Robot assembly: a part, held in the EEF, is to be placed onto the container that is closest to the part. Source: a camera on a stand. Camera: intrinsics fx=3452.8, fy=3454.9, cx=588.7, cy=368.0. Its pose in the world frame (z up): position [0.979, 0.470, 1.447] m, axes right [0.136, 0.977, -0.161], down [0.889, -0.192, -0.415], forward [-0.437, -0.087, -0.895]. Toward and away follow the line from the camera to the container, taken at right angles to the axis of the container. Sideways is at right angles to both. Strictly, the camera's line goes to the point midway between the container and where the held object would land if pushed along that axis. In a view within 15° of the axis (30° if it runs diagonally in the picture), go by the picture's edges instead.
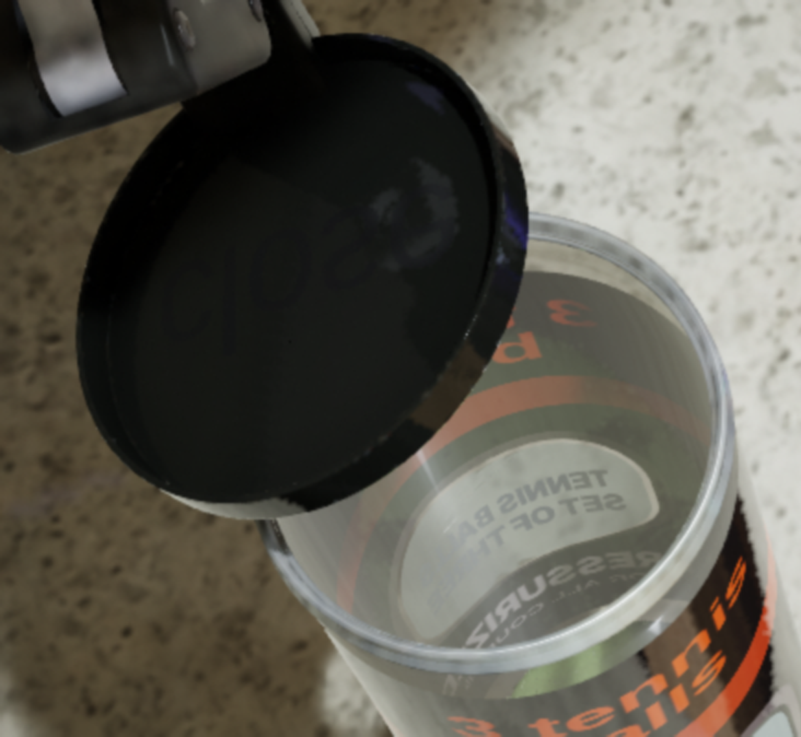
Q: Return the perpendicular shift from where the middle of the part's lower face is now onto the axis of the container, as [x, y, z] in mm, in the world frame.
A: [18.9, 19.9, 0.0]
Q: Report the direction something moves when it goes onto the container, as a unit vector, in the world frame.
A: [0.00, 0.00, -1.00]
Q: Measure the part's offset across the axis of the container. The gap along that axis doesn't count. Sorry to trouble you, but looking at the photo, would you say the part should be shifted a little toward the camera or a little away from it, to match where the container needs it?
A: toward
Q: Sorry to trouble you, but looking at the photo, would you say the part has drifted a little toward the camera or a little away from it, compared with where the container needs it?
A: away
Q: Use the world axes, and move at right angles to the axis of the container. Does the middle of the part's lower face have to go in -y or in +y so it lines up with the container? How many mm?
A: +y, 20 mm
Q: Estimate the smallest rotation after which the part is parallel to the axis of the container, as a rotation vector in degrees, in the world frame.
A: [-20, 4, 0]
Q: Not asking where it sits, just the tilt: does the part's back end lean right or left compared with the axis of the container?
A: Left
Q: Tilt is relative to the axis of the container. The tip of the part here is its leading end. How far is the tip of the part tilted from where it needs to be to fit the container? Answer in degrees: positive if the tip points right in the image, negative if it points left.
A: +18°
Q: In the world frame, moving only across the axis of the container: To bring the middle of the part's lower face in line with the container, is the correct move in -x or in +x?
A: +x
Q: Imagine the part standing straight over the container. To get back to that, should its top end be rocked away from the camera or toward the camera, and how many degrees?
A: Toward the camera, 10 degrees.
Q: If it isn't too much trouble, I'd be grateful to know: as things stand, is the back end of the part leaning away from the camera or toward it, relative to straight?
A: Away
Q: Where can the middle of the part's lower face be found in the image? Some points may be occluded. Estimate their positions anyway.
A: (312, 283)
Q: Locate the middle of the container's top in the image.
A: (482, 426)
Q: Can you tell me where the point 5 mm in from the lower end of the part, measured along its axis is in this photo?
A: (294, 270)
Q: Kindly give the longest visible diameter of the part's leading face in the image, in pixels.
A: 507 px
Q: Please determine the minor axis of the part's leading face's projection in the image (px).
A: 371 px
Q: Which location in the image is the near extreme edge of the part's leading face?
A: (392, 475)
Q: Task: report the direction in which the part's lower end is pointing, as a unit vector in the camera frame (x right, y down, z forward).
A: [0.49, 0.38, 0.78]
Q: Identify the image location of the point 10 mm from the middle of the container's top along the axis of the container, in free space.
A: (469, 399)
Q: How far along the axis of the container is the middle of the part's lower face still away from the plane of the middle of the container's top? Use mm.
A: 21 mm
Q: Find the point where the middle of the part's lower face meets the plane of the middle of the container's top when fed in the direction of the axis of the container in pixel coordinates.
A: (343, 342)
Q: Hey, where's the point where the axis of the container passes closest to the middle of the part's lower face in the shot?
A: (455, 369)
